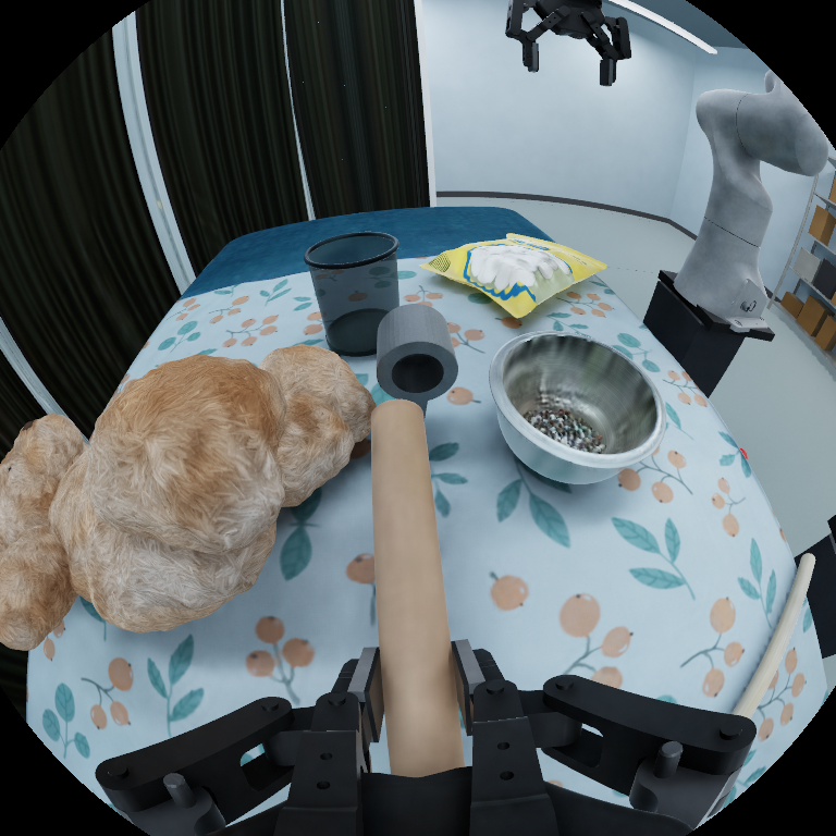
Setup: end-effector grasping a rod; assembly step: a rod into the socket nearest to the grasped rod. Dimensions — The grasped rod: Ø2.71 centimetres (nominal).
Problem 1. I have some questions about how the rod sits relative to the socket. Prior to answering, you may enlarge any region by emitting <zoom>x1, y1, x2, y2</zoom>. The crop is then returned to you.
<zoom>240, 300, 540, 600</zoom>
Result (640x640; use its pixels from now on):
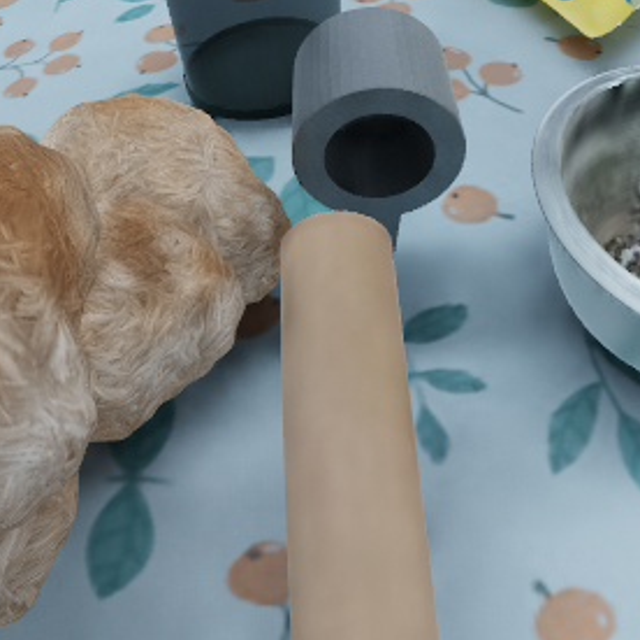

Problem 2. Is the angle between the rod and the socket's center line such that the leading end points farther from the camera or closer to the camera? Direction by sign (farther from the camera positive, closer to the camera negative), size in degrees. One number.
-3

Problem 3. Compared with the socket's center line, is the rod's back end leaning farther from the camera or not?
Yes

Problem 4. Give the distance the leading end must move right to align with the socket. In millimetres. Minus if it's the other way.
13

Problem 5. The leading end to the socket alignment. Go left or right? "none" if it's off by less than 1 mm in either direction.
Right

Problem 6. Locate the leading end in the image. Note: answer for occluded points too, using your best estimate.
(335, 245)

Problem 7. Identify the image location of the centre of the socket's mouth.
(379, 158)

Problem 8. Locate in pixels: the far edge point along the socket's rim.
(381, 197)

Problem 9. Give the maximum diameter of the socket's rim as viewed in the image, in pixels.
112

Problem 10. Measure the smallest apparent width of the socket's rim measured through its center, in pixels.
84

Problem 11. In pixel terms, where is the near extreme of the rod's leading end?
(331, 208)

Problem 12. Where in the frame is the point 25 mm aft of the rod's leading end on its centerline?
(341, 332)

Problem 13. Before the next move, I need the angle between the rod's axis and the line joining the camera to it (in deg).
52

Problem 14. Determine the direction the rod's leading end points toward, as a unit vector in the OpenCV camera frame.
[-0.09, -0.79, 0.61]

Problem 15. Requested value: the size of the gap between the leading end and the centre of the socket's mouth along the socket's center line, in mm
33

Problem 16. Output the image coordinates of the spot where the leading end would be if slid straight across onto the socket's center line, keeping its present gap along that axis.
(389, 246)

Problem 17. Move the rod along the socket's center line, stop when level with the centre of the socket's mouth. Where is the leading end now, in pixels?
(332, 156)
